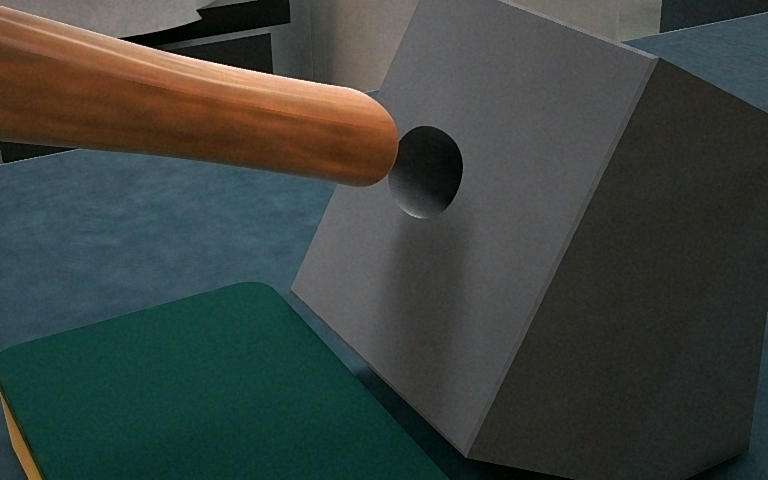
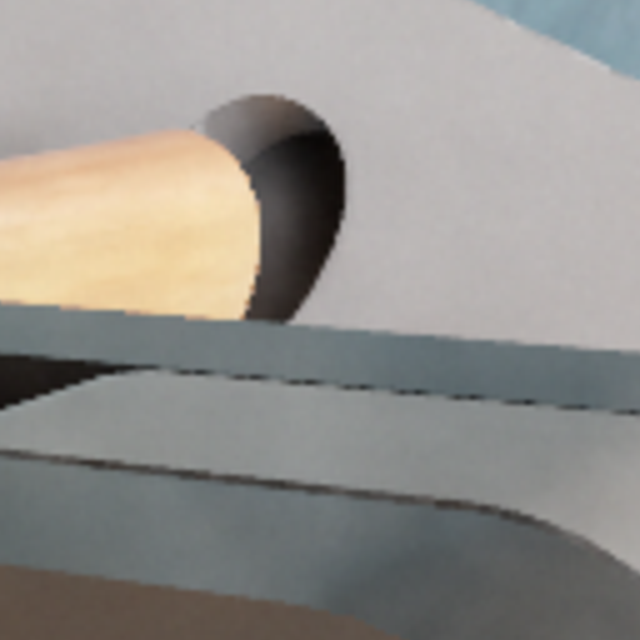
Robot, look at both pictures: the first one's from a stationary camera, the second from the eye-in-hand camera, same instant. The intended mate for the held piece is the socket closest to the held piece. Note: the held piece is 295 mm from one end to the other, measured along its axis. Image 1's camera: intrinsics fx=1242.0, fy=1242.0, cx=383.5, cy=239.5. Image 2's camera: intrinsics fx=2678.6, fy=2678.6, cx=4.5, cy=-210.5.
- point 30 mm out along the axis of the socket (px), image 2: (159, 191)
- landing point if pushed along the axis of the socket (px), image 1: (442, 170)
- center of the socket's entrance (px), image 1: (423, 171)
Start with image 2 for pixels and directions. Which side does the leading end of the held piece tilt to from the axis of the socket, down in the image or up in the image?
up
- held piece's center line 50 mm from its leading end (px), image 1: (179, 107)
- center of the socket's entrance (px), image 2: (234, 227)
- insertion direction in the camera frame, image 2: [0.32, 0.26, 0.91]
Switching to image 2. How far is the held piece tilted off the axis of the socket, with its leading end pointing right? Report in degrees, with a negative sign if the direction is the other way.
13
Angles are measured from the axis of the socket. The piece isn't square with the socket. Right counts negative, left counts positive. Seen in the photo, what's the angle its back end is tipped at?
13°
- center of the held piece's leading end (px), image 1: (355, 137)
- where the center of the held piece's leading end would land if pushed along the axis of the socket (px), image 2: (226, 293)
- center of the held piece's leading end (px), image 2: (162, 269)
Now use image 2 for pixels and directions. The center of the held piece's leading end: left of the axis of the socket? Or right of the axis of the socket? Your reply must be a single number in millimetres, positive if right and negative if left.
-1.0
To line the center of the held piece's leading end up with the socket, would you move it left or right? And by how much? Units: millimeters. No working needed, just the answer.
right, 1.0 mm
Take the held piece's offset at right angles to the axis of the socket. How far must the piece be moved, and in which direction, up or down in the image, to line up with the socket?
6.9 mm up
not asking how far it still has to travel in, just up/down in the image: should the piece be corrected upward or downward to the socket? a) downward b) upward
b
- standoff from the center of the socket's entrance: 25.7 mm
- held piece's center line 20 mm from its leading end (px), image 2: (60, 293)
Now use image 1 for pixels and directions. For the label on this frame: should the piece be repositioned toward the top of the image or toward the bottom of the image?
Bottom
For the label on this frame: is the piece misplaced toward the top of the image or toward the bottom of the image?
Top
